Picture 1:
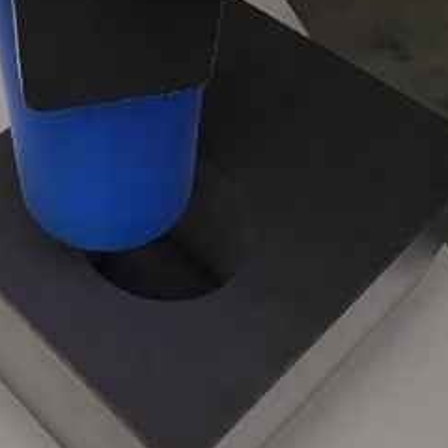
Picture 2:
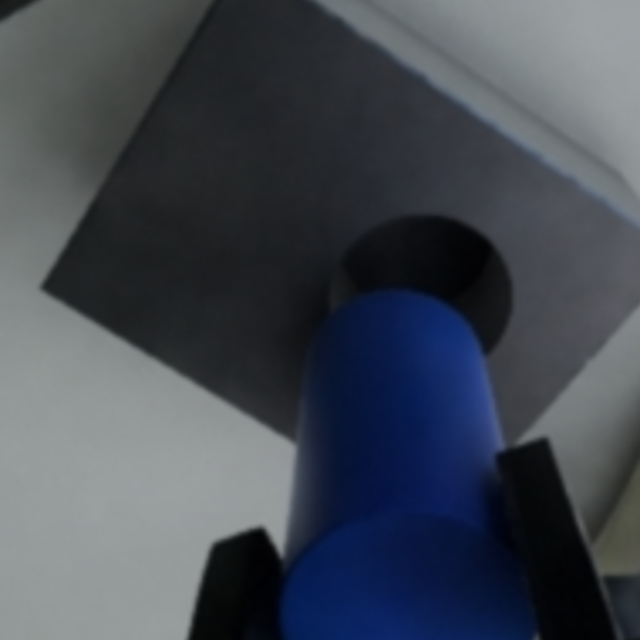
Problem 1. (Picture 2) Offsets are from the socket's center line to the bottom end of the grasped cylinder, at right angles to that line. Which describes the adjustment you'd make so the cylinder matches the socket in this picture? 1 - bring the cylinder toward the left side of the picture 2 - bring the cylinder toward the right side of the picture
2
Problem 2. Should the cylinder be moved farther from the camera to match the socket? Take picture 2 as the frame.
No
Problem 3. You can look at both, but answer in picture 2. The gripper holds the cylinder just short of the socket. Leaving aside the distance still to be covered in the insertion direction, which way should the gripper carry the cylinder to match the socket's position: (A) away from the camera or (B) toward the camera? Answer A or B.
B
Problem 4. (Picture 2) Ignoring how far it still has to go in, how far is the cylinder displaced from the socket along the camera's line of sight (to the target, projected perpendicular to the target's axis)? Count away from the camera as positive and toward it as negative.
+10.6 mm
